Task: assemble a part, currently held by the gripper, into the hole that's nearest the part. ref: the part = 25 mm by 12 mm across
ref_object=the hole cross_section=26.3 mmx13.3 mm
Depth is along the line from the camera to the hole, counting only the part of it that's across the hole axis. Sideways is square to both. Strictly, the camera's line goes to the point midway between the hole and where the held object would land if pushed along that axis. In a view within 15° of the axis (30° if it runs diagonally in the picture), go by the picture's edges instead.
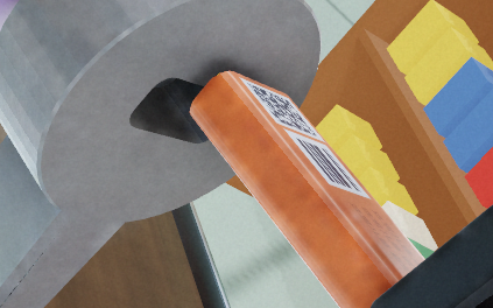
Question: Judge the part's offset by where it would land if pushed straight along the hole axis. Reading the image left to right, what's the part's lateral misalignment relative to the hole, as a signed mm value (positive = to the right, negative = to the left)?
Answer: +9.4 mm

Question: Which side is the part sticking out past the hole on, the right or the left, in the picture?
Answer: right

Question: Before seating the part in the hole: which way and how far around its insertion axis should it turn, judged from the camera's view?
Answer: counterclockwise 3°

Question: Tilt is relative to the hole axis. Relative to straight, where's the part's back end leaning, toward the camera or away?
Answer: It's leaning toward the camera.

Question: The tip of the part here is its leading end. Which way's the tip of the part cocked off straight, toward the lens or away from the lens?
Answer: Away

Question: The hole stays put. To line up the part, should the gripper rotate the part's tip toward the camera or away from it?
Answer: Rotate the tip 2° toward the camera.

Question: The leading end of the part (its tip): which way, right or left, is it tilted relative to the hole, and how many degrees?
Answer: Left, 2°

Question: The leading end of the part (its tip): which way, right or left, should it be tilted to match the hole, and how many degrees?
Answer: Right, 2°
